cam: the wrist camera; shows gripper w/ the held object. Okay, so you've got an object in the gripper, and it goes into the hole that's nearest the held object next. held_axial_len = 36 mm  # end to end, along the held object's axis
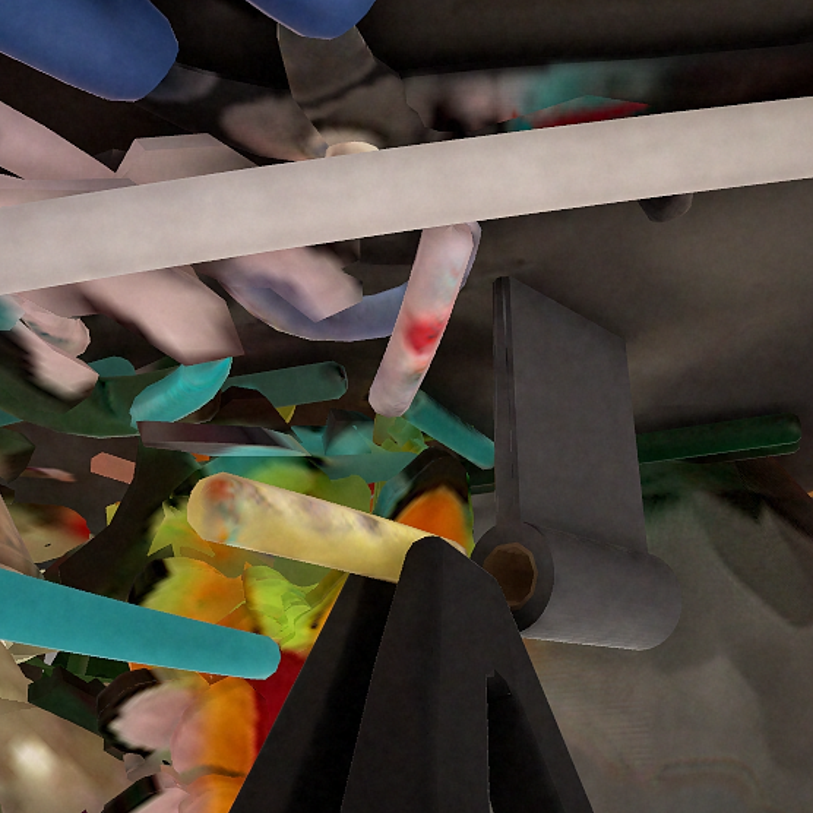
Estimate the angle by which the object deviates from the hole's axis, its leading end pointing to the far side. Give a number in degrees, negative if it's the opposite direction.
-1
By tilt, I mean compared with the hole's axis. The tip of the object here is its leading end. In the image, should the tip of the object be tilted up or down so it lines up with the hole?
up
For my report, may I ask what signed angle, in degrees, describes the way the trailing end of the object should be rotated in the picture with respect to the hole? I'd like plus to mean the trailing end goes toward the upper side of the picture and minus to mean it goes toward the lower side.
-3°
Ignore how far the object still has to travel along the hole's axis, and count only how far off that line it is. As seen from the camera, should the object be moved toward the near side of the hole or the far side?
near
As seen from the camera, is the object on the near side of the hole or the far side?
far
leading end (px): (458, 570)
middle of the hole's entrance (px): (508, 576)
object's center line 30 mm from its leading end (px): (251, 515)
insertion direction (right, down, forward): [0.67, 0.25, 0.70]
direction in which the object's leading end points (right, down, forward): [0.67, 0.30, 0.67]
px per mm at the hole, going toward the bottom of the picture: 8.3
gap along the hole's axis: 7 mm
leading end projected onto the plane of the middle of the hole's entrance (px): (495, 577)
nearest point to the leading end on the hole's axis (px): (470, 570)
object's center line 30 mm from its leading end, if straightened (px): (251, 533)
